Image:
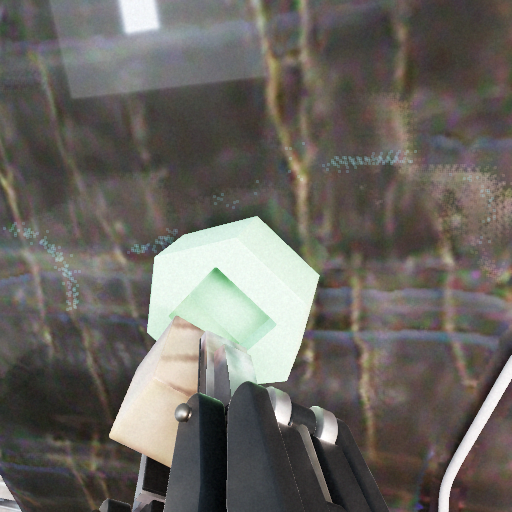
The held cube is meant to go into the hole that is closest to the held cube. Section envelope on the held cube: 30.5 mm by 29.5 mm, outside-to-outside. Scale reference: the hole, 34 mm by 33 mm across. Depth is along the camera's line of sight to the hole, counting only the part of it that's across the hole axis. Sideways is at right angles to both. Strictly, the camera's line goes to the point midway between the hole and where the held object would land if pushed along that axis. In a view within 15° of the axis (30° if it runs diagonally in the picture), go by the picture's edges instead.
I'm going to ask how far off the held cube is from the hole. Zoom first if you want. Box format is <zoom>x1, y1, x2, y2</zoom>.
<zoom>120, 200, 370, 450</zoom>
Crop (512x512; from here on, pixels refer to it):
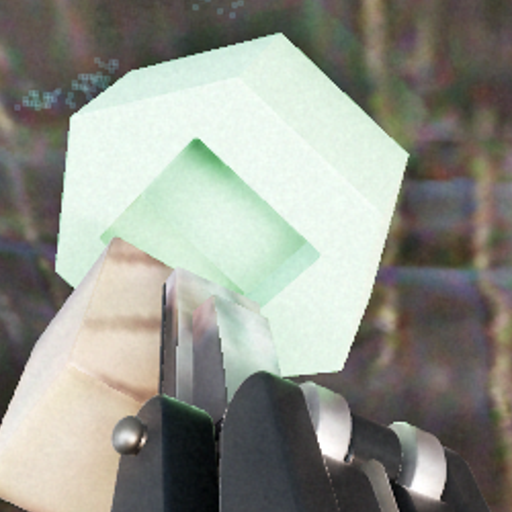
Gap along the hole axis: 18.6 mm
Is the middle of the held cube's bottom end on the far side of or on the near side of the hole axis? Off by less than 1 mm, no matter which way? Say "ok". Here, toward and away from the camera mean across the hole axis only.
Far side
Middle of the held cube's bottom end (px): [143, 328]
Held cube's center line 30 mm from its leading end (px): [109, 452]
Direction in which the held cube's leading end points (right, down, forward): [0.05, -0.44, 0.90]
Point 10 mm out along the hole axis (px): [187, 272]
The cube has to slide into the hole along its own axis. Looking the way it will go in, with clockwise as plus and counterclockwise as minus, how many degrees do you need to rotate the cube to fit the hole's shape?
+6.1°
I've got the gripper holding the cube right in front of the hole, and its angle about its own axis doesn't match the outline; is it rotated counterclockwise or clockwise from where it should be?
It's rotated 6.1° counterclockwise from where it should be.
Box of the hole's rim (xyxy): [97, 135, 323, 347]
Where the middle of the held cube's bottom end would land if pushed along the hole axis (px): [181, 276]
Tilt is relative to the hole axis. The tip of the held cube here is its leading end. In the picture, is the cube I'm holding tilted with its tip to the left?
Yes
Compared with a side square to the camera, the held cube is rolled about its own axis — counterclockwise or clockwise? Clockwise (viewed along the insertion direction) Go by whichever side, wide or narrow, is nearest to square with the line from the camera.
Clockwise
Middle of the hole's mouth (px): [206, 246]
